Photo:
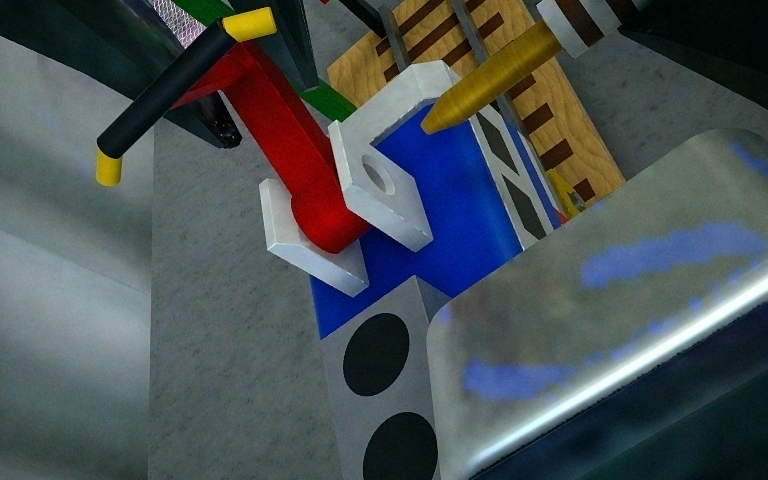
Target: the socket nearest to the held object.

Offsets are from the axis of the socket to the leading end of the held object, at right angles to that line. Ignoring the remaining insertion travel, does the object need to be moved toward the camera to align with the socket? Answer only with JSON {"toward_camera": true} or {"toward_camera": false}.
{"toward_camera": true}

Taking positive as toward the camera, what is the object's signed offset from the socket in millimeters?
-4.3 mm

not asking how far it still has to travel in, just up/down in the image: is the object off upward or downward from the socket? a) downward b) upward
b
